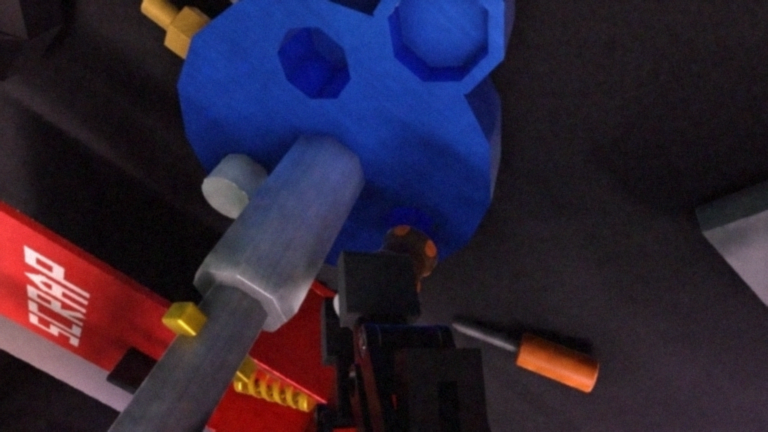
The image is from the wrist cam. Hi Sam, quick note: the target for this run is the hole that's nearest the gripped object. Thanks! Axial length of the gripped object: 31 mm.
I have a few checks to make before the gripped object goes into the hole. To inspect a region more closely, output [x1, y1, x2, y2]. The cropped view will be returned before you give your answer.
[360, 170, 500, 310]
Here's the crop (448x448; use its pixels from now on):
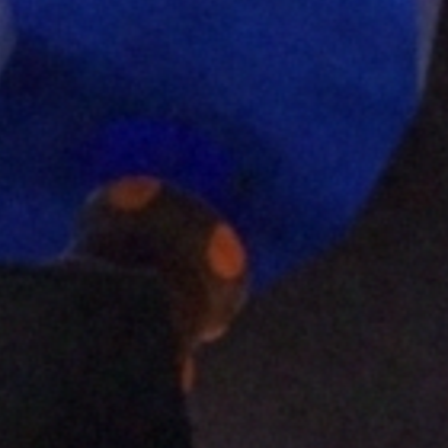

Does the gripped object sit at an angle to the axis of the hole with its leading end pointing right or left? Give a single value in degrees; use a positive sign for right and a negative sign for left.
12

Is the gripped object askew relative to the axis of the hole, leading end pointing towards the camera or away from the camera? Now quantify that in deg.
Away, 1°

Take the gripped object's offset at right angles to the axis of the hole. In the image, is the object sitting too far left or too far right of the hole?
Right

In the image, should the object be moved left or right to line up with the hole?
Left

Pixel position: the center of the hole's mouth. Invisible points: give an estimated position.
[160, 189]

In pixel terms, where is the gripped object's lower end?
[170, 242]

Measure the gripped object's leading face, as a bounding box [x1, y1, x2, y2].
[90, 168, 255, 313]

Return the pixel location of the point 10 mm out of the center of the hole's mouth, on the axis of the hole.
[132, 261]

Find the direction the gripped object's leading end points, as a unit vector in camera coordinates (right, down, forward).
[0.49, -0.57, 0.65]

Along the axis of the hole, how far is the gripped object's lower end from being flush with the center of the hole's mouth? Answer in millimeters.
6.3 mm

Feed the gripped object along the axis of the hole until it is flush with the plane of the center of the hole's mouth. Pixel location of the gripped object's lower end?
[187, 197]
